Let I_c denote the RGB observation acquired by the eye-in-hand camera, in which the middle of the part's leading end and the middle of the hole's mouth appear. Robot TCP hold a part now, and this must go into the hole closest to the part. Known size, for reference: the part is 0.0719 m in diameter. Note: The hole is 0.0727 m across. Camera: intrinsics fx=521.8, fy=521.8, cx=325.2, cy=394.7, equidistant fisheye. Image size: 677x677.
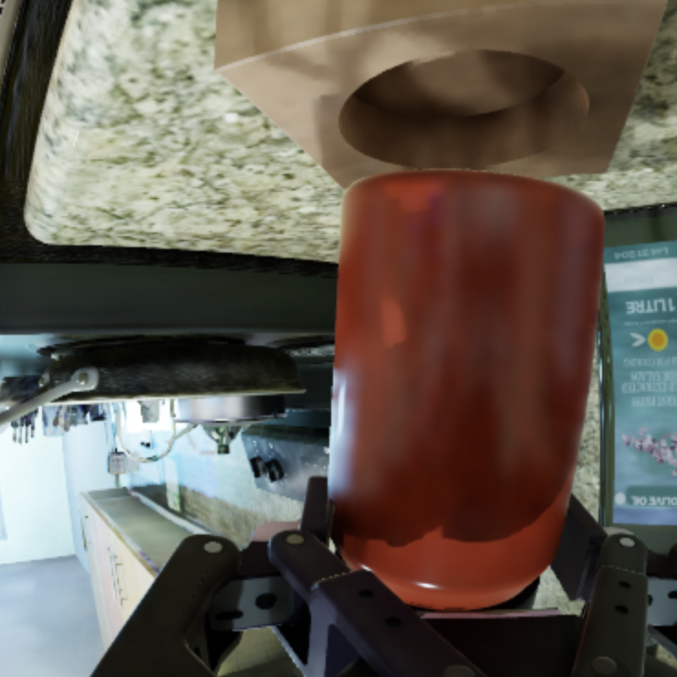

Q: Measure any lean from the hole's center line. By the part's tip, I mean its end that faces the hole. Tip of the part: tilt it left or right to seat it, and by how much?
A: Left by 9.0°
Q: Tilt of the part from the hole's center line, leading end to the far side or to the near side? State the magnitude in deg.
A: Near side, 10.1°
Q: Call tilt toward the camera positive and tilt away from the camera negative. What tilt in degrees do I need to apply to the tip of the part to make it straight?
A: -10.1°
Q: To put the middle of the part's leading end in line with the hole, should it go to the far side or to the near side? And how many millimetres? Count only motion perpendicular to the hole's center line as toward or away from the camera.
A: Far side, 1.5 mm
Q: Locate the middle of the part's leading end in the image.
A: (473, 193)
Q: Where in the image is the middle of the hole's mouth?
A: (465, 121)
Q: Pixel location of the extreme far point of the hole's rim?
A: (471, 167)
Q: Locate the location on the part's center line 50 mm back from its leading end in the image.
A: (462, 372)
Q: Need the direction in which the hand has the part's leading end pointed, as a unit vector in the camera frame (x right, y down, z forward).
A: [0.04, -0.97, -0.23]
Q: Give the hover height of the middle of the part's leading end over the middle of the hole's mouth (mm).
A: 23.4 mm
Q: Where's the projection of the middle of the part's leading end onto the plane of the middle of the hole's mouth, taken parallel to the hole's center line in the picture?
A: (463, 119)
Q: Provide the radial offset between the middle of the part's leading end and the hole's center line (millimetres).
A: 1.5 mm
